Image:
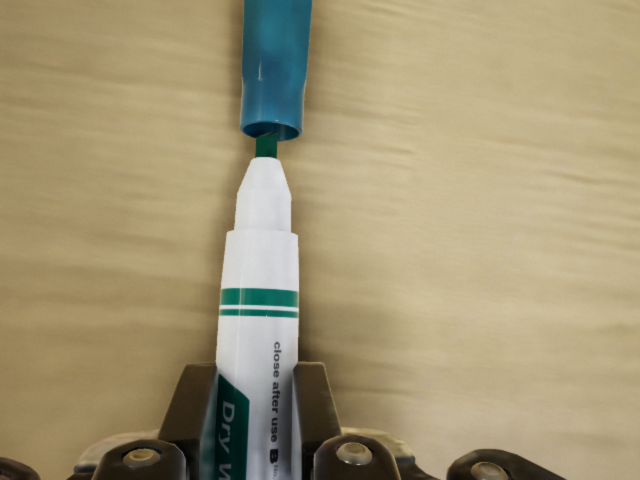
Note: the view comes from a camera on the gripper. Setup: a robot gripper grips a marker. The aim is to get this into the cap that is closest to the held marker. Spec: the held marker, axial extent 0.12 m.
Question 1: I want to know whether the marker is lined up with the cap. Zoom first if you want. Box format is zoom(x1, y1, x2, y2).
zoom(190, 90, 360, 260)
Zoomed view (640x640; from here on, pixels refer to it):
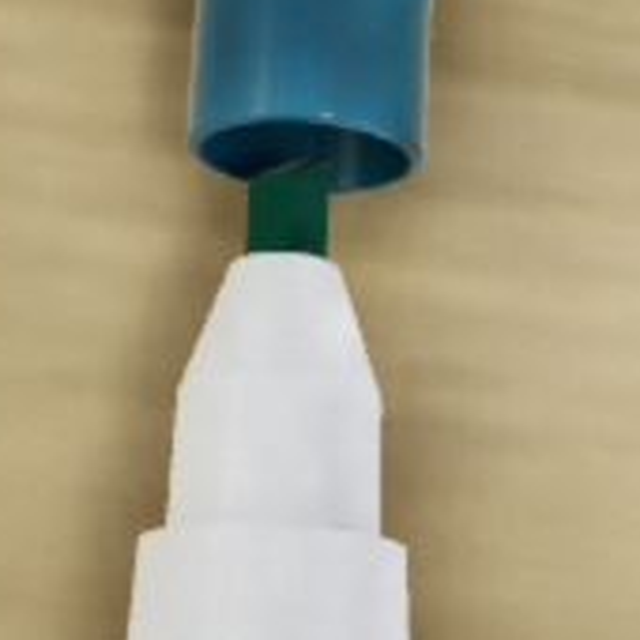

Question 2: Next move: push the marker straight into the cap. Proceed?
Yes. It's lined up and straight, so slide it straight in.
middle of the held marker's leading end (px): [299, 150]
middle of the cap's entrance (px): [305, 157]
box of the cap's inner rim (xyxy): [200, 120, 410, 191]
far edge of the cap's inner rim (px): [303, 190]
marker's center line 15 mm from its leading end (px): [288, 391]
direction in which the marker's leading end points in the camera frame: [0.03, -0.99, 0.15]
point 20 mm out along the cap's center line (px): [287, 475]

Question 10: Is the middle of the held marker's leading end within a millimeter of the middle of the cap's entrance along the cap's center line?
yes
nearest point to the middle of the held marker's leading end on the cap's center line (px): [305, 160]
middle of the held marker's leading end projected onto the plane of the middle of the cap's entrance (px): [299, 147]
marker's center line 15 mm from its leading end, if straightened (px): [285, 391]
